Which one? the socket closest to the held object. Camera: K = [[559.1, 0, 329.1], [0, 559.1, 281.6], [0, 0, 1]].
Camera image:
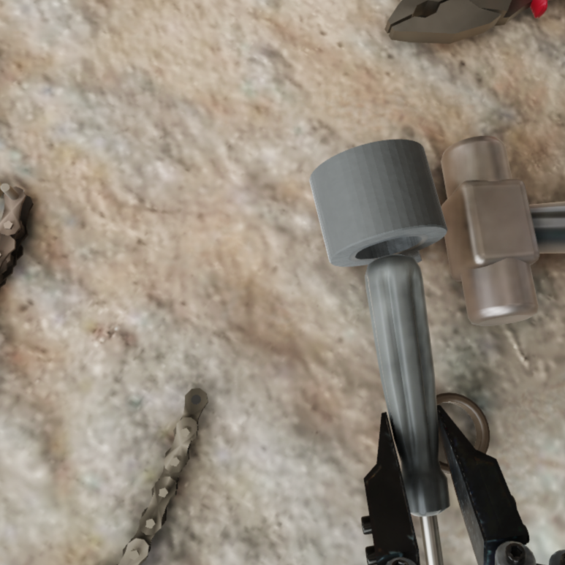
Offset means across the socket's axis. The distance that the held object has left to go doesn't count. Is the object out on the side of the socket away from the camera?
Yes
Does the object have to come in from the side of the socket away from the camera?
Yes
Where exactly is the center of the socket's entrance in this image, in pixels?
(388, 248)
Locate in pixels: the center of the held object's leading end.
(390, 257)
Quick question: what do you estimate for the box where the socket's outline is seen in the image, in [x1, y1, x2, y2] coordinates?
[355, 236, 422, 259]
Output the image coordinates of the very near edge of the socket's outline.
(386, 240)
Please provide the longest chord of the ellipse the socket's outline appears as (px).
69 px
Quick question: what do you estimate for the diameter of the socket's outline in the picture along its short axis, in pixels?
15 px
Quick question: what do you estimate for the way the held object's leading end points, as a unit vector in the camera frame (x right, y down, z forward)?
[-0.12, -0.98, 0.18]
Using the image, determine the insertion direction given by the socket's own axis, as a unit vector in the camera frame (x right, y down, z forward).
[-0.23, -0.96, 0.18]
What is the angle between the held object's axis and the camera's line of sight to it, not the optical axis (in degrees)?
78°
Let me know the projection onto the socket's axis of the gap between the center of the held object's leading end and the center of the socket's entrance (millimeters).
2.7 mm
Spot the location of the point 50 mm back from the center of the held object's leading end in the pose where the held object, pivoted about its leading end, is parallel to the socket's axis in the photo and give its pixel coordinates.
(425, 388)
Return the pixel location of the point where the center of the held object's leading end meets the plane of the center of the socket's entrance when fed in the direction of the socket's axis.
(388, 250)
